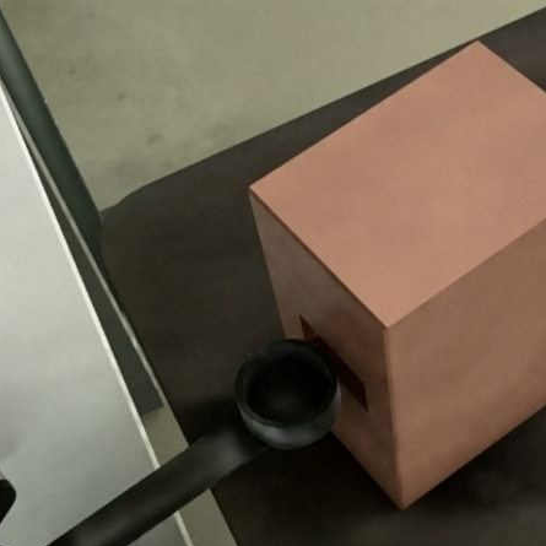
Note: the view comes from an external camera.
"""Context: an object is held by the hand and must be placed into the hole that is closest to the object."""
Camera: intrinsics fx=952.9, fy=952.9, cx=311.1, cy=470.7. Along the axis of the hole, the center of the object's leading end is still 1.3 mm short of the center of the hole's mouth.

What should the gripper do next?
Turn the object 3° counterclockwise, as seen from its tail end. Move the object 1.8 mm away from the camera. Then guide it straight in.
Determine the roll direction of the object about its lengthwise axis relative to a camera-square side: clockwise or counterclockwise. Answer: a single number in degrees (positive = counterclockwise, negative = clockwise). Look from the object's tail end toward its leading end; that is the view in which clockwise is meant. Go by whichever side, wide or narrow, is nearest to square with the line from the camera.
+27
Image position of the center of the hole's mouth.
(333, 363)
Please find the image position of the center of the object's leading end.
(329, 364)
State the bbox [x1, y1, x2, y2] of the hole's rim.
[298, 312, 368, 413]
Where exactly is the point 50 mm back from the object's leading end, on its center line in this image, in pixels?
(105, 523)
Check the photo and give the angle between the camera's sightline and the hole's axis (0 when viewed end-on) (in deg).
75°
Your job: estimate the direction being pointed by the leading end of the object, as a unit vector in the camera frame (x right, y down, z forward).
[0.79, -0.58, 0.17]
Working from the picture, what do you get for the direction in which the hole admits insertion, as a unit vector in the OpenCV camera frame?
[0.80, -0.57, 0.17]
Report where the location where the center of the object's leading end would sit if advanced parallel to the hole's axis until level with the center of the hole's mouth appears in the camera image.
(335, 360)
